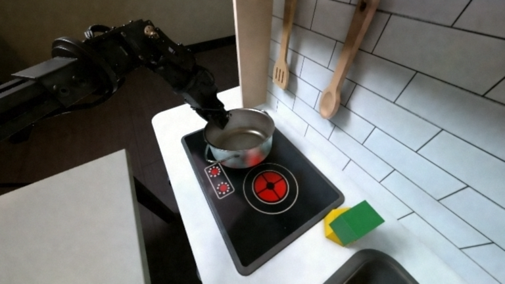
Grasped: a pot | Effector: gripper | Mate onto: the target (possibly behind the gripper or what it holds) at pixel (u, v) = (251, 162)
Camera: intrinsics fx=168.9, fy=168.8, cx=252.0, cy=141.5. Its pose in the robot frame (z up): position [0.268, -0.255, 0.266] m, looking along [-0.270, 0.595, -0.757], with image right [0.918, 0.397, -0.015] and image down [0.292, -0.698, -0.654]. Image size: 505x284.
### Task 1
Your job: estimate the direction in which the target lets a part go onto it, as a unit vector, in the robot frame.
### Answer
[0.00, 0.00, -1.00]

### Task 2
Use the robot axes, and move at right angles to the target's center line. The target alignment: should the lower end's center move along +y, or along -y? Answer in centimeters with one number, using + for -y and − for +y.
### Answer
1.7

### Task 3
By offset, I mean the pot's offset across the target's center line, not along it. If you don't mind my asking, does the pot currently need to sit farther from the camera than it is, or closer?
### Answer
closer

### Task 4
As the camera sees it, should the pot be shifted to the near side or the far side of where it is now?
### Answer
the near side

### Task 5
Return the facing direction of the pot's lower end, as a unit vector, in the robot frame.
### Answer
[0.11, -0.10, -0.99]

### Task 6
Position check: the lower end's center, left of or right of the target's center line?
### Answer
left

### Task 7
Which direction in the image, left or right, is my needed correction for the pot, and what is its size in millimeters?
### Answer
Right, 14 mm

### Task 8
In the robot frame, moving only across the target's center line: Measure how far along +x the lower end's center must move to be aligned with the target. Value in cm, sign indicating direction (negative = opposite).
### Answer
2.5

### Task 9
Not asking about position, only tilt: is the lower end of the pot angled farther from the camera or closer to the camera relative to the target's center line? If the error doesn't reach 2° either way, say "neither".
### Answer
closer

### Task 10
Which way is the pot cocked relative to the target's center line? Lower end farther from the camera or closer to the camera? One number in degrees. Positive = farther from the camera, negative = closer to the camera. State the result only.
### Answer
-8

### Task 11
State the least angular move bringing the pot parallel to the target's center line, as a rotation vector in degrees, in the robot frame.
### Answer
[5, 6, 0]
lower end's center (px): (242, 148)
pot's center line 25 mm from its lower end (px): (240, 138)
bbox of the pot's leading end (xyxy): [216, 132, 268, 168]
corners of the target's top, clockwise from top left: (183, 137), (254, 109), (341, 196), (243, 269)
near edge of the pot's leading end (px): (243, 168)
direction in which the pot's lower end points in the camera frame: [0.08, 0.74, 0.66]
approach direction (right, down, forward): [0.01, 0.65, 0.76]

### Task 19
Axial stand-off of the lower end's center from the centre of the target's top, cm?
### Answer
Hard to tell from this far: probably 0.7 to 4 cm. A closer look would help.
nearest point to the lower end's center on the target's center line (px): (250, 159)
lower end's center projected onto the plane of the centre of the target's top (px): (242, 152)
